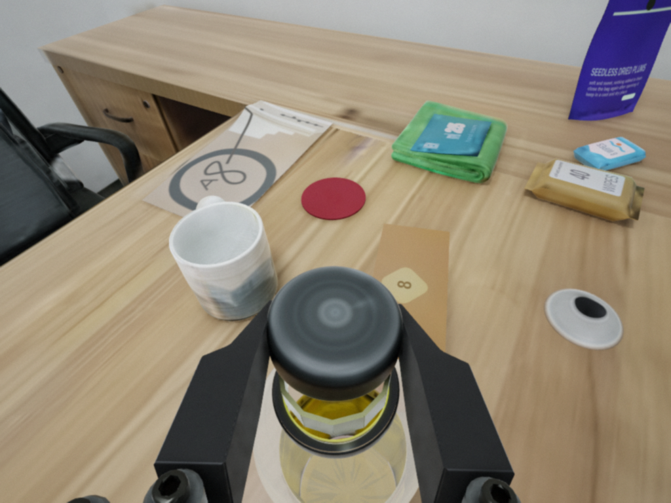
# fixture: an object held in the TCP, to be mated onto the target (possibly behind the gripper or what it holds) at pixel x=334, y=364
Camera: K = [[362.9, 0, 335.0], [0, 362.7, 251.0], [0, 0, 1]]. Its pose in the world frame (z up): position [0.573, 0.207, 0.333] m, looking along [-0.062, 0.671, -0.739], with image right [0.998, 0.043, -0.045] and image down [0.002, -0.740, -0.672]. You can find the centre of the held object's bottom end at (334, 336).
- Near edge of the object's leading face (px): (341, 402)
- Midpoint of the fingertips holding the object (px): (335, 306)
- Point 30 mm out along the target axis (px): (329, 309)
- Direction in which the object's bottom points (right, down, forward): [-0.02, 0.69, 0.72]
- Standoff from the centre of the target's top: 3.2 mm
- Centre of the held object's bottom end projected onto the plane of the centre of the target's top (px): (334, 341)
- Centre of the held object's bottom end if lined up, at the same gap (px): (334, 359)
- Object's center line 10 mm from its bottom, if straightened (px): (332, 319)

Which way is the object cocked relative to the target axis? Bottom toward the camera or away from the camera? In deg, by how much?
Toward, 1°

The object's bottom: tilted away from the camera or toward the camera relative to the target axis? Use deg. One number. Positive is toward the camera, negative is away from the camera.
+1

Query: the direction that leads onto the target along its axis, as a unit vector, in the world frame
[0.00, 0.00, -1.00]

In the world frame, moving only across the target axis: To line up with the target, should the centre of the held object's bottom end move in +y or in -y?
-y

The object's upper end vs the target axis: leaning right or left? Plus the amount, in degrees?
Right, 4°

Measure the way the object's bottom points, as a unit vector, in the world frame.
[-0.07, -0.02, -1.00]

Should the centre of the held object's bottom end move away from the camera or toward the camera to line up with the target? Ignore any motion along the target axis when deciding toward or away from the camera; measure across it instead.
Toward

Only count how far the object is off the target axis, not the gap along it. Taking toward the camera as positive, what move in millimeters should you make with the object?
7.5 mm
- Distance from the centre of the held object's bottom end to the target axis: 7.6 mm
